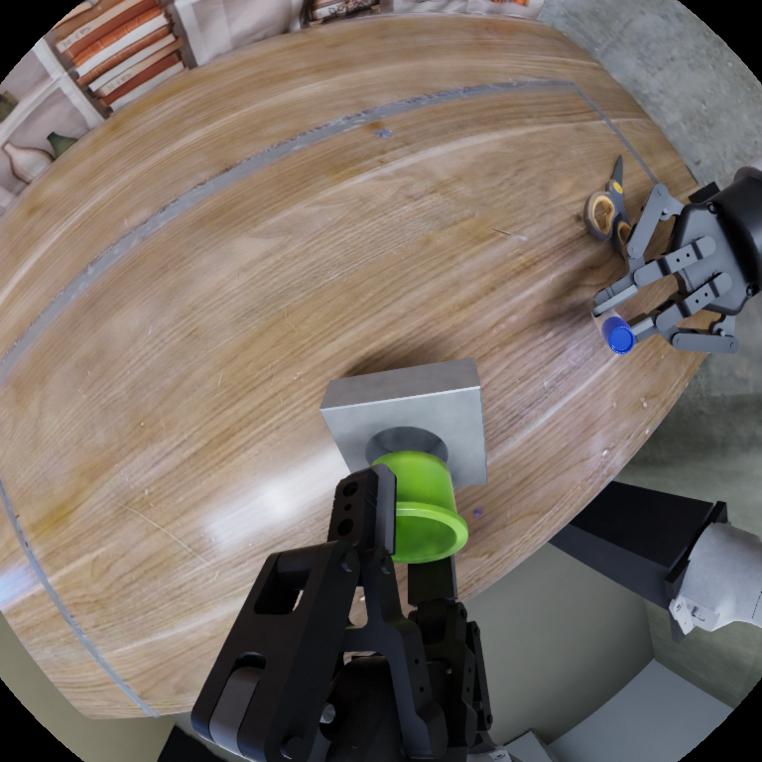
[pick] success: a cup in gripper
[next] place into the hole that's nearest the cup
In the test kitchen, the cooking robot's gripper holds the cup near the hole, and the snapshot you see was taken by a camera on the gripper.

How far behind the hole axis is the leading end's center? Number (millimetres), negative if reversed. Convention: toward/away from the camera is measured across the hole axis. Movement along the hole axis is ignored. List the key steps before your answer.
Leading end at [408, 477], hole at [406, 456]
Gap along the axis ≈ 16.1 mm
Pushed straight in, it lands at [410, 452]
Its miss has a component of 3.7 px toward the viewer
Scale that way ≈ 1.25 px/mm
Offset = 3.7 / 1.25 = 3.0 mm
Final answer: -3.0
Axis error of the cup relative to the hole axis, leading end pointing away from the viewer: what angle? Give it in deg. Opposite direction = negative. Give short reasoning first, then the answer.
If it were straight, the cup would be seen about 53° from end-on
It's seen about 52° from end-on
Its tail end leans 53 - 52 = 1° toward the viewer, so its leading end points away from the viewer
Final answer: 1
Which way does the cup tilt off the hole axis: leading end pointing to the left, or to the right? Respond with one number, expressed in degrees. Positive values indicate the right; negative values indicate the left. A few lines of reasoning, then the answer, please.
Leading end at [408, 477]
30 mm back along its center line: [407, 531]
If it were straight, that would be at [405, 531]
The difference has a component of 1.4 px to the right
At about 2.33 px/mm, that's 1.4 / 2.33 = 0.6 mm
Its tail end leans asin(0.6 / 30) = 1° that way, so its leading end points to the left
Final answer: -1
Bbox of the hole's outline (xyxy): [364, 426, 448, 480]
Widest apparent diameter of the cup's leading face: 83 px
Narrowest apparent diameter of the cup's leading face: 50 px
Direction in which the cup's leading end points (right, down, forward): [0.08, -0.58, 0.81]
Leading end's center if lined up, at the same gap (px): [404, 480]
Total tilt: 1°
